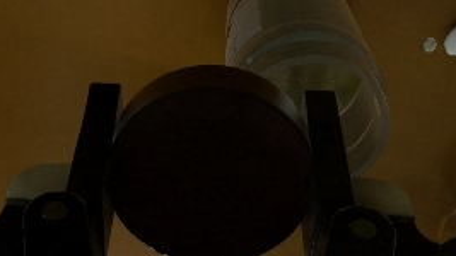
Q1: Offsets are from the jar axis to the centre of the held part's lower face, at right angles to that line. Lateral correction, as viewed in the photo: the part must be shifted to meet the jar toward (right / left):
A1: Right
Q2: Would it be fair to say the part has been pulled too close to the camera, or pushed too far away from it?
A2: pulled
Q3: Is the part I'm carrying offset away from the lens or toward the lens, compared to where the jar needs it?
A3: It's offset toward the lens.
